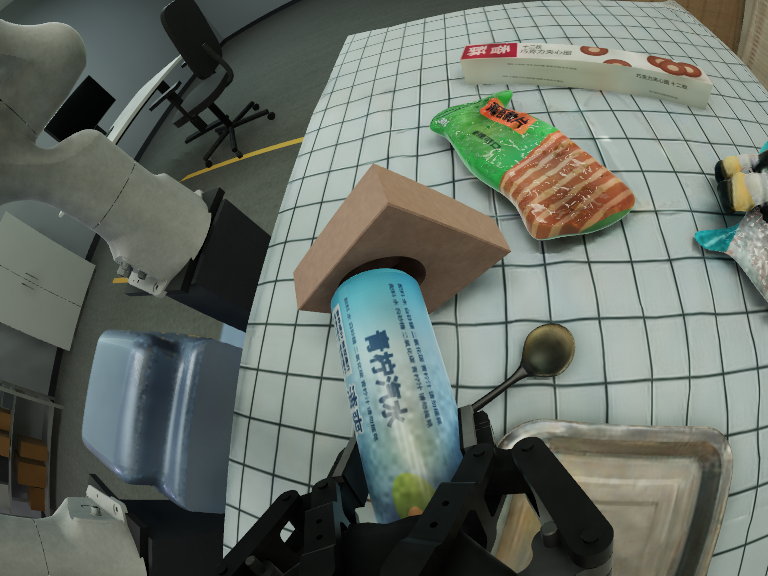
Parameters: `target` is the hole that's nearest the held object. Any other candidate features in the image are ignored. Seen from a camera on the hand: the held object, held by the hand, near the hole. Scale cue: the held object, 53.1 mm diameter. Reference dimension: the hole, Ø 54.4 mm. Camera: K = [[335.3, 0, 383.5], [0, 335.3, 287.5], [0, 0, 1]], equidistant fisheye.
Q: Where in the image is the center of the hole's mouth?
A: (382, 284)
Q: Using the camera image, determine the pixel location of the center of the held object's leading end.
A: (373, 290)
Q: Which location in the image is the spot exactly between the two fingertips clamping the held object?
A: (415, 439)
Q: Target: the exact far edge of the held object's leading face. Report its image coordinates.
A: (378, 308)
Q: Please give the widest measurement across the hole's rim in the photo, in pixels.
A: 91
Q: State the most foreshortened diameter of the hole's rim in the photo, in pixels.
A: 46
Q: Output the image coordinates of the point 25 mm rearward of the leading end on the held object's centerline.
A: (383, 328)
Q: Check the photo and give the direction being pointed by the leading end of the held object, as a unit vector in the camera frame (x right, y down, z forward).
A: [-0.23, -0.84, 0.49]
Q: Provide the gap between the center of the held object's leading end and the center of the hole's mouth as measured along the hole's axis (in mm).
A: 2.7
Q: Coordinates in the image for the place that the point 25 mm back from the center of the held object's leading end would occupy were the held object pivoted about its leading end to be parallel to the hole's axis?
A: (383, 328)
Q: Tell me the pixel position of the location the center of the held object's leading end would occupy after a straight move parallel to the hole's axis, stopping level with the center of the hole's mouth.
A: (372, 287)
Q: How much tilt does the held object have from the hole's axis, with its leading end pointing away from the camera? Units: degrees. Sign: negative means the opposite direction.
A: 0.0
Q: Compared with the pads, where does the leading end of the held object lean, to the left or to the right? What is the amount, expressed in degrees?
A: 0.6° left
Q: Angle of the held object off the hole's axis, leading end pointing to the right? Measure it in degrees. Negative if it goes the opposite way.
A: +1.0
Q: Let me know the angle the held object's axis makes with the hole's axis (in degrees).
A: 1.0
